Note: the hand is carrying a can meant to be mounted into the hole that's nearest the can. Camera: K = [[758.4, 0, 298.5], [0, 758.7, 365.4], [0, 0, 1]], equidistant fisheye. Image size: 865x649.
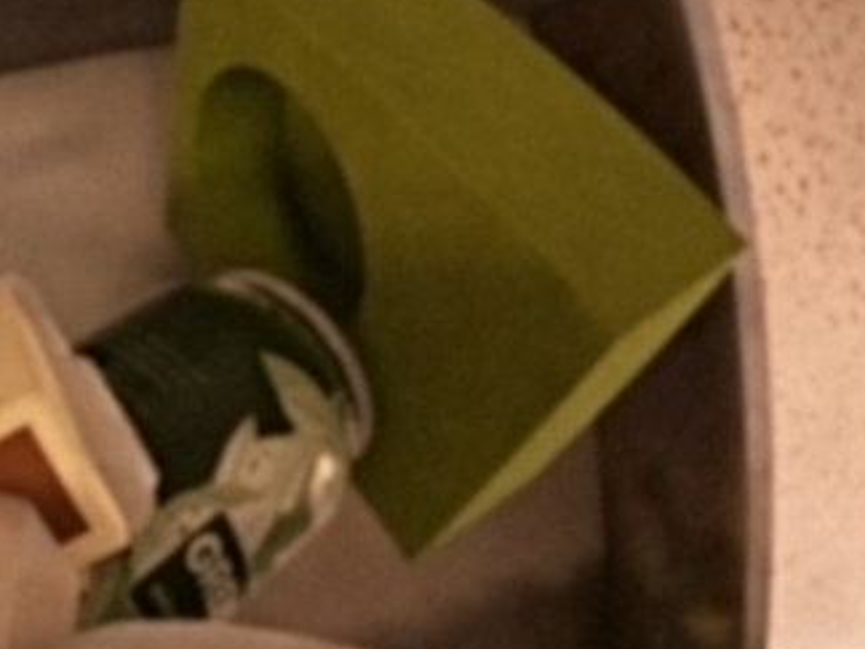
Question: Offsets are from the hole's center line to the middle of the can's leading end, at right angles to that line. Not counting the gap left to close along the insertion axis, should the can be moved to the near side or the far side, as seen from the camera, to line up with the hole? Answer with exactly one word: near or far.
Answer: near

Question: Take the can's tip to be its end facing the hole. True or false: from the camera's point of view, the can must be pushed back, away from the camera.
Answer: False

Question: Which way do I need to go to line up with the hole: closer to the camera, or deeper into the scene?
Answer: Closer to the camera.

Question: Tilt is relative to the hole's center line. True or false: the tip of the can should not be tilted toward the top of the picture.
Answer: True

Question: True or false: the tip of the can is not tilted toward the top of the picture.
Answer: False

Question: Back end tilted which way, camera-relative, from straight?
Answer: Toward the camera.

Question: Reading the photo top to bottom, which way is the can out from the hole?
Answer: Toward the bottom

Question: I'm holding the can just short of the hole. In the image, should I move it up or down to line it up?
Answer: up

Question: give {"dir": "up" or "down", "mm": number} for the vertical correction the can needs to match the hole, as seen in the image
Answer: {"dir": "up", "mm": 36}
